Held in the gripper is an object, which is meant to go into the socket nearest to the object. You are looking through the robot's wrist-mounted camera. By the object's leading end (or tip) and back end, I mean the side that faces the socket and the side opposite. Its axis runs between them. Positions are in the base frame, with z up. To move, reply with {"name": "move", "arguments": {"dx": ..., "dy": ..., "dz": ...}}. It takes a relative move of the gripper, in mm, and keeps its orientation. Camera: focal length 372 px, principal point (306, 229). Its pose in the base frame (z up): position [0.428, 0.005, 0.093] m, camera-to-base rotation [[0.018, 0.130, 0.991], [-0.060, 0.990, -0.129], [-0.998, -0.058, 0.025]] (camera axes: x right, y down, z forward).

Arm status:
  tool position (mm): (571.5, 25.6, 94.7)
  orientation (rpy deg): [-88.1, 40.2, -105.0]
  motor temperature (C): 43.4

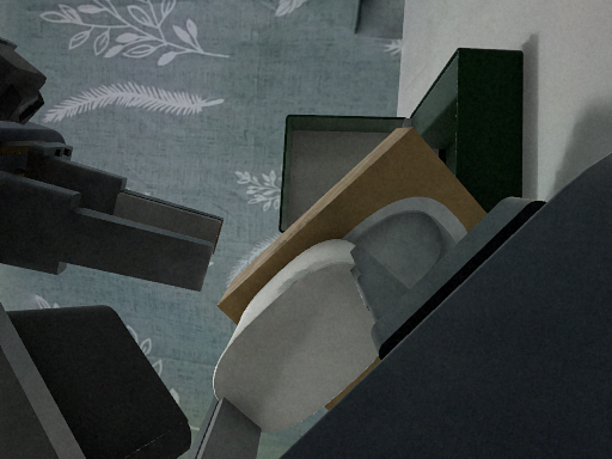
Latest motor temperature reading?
43.4 C

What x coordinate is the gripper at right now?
571.5
